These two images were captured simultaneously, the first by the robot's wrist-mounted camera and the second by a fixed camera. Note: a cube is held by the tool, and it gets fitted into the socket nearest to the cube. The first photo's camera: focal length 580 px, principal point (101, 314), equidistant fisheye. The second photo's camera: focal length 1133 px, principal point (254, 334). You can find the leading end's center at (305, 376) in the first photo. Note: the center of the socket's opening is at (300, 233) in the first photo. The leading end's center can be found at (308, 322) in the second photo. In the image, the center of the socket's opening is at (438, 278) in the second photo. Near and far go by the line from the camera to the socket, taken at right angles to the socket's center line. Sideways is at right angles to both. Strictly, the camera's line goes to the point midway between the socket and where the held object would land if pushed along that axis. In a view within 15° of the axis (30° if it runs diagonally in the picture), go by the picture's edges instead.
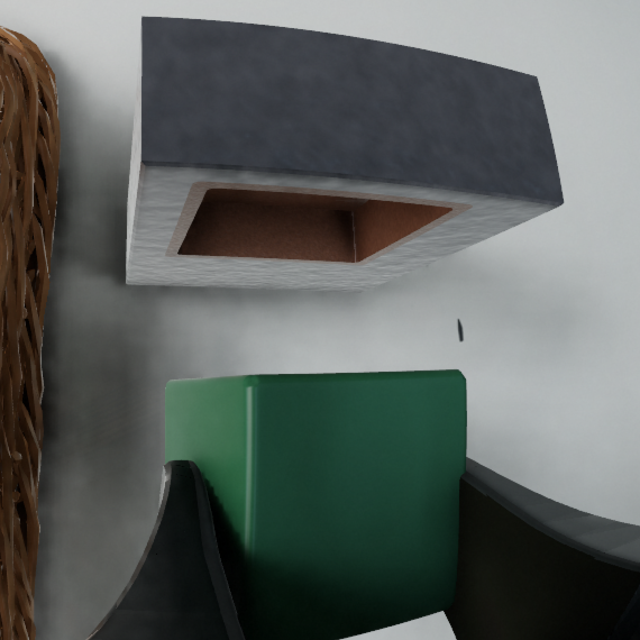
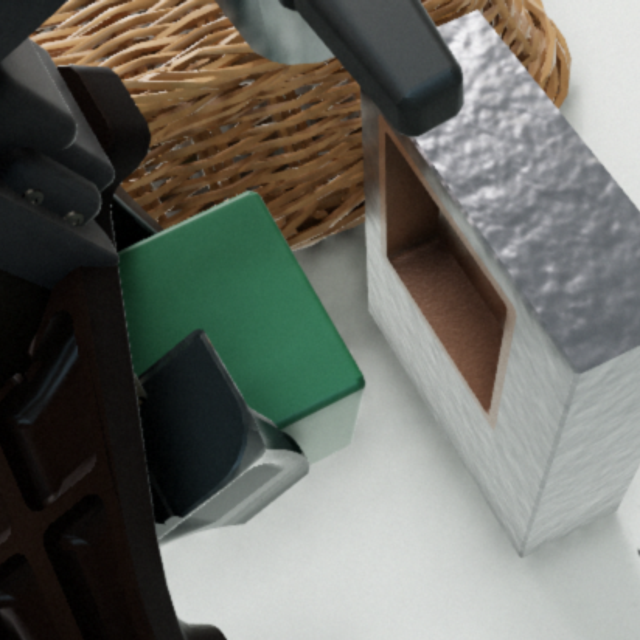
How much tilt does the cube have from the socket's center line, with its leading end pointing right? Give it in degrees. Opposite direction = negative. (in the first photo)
-2
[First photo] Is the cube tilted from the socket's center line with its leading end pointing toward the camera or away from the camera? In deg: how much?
toward, 1°
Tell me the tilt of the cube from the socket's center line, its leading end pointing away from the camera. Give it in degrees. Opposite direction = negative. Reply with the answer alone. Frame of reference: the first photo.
-1
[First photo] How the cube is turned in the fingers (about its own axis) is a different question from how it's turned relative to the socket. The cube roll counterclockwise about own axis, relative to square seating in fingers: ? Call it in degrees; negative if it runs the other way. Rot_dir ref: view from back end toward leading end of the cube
-9
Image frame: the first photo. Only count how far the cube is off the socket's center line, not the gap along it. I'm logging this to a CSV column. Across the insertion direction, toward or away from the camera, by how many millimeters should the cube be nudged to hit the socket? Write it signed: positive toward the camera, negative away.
-5.2
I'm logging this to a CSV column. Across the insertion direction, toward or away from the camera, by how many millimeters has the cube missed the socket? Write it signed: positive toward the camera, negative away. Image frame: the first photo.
5.2
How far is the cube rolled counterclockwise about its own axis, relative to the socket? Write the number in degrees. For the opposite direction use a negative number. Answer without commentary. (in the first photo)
-11
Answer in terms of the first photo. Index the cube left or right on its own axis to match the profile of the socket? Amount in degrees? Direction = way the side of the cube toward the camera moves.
left, 11°
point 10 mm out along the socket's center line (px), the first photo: (302, 275)
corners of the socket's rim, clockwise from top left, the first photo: (208, 187), (456, 208), (357, 262), (176, 254)
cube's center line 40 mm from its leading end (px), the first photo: (301, 559)
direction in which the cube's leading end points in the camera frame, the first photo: [0.00, -0.99, 0.13]
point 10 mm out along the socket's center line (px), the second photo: (400, 296)
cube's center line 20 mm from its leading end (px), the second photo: (228, 361)
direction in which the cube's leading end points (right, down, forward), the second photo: [0.89, -0.44, 0.13]
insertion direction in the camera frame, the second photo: [0.90, -0.41, 0.12]
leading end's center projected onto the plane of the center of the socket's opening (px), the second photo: (437, 263)
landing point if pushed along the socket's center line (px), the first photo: (302, 226)
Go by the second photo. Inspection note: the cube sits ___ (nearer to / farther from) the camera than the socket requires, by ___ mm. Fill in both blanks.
Nearer to, 3.9 mm
